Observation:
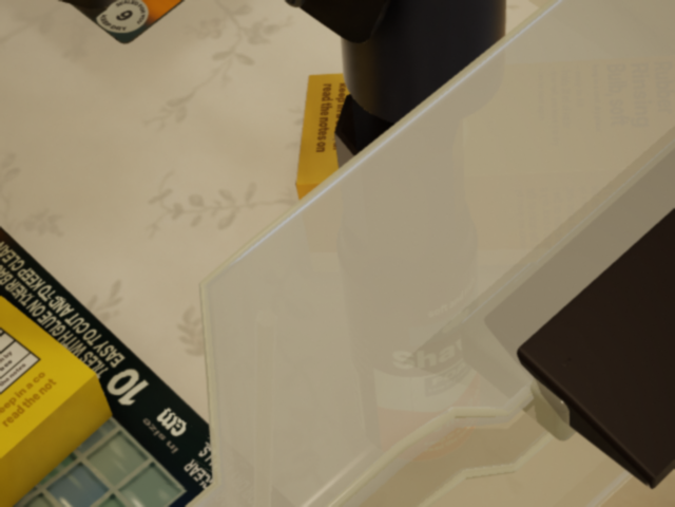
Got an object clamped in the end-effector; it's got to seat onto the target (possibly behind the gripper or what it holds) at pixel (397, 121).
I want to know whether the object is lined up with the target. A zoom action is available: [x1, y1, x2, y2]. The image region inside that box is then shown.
[260, 0, 550, 290]
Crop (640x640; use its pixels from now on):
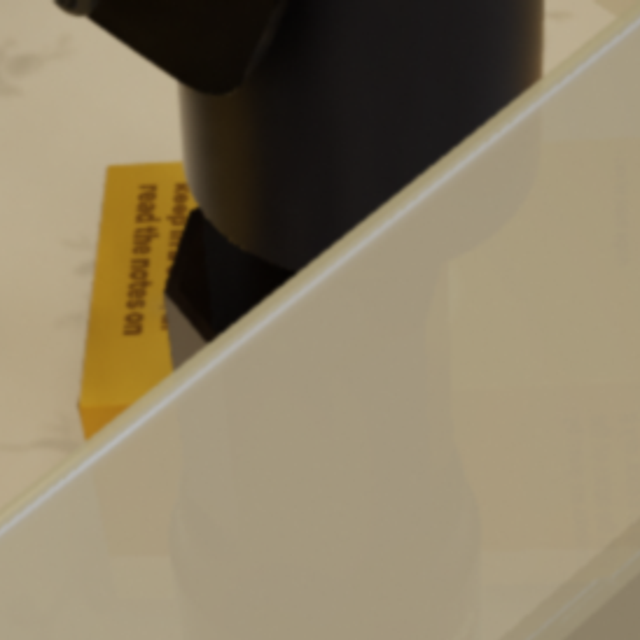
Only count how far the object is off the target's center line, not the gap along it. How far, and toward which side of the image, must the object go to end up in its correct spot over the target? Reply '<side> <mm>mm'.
left 6.3mm
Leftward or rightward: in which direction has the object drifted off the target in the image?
Rightward
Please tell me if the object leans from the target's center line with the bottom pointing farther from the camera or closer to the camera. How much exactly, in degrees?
closer, 1 degree
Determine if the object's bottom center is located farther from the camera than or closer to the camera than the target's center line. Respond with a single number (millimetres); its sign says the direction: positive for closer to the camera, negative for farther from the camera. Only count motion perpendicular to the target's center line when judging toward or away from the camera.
2.5
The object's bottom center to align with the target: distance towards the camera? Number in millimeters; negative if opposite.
-2.5
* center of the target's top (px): (304,267)
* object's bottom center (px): (361,147)
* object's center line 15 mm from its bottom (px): (358,34)
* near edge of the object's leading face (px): (369,279)
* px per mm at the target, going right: 9.9
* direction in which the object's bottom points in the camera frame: [0.06, 0.62, 0.79]
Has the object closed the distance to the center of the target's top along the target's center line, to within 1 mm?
no
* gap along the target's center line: 19.5 mm
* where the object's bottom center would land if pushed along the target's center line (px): (367,282)
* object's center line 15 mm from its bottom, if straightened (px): (355,36)
